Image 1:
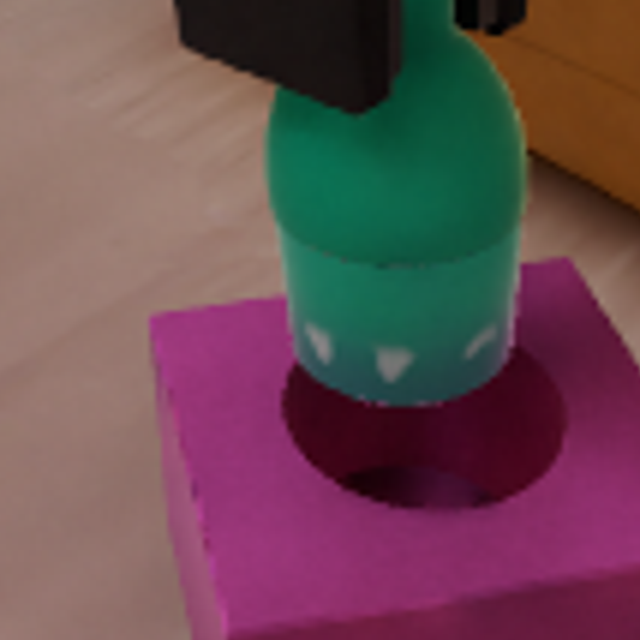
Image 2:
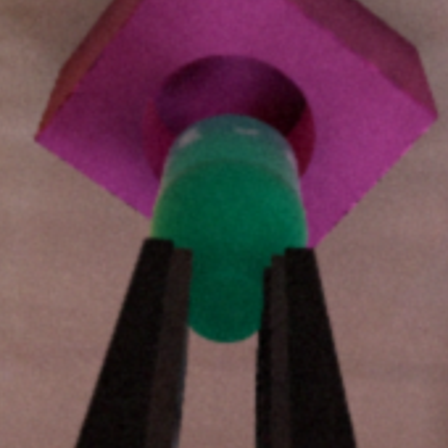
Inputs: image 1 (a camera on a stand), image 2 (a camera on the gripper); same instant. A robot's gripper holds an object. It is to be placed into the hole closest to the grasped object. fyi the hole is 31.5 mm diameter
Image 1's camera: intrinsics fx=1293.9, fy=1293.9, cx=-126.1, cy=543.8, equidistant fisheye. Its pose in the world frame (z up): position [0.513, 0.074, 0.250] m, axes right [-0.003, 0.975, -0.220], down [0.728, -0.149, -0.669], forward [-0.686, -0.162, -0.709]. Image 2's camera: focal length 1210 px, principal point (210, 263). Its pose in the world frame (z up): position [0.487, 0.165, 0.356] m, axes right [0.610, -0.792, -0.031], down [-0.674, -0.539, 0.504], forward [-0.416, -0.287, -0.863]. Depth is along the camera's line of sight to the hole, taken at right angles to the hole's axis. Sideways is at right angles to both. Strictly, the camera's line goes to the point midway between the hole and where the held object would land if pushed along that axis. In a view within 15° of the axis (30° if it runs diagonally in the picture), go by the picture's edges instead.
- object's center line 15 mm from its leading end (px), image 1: (398, 215)
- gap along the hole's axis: 7.8 mm
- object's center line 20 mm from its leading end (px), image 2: (228, 233)
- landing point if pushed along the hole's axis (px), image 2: (231, 153)
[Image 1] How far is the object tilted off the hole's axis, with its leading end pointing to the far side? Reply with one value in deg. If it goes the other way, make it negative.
-3
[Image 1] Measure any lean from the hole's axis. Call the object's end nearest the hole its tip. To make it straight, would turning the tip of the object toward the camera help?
No
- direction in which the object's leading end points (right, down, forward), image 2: [0.04, -0.57, 0.82]
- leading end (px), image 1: (401, 339)
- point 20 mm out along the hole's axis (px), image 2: (225, 186)
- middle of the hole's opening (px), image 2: (228, 137)
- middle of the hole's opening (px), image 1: (425, 404)
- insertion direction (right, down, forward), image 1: [0.22, 0.67, 0.71]
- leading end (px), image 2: (231, 171)
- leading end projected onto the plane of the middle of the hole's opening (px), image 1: (398, 395)
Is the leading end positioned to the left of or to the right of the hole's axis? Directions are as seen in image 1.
left
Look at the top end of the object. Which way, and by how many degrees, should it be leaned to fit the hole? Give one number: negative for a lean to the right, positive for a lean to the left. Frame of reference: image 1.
-4°
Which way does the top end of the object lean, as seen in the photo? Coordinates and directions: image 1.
Left
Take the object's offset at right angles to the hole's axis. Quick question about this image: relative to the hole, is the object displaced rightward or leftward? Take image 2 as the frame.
It's displaced rightward.
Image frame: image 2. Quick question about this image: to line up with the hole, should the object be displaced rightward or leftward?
It should be displaced leftward.
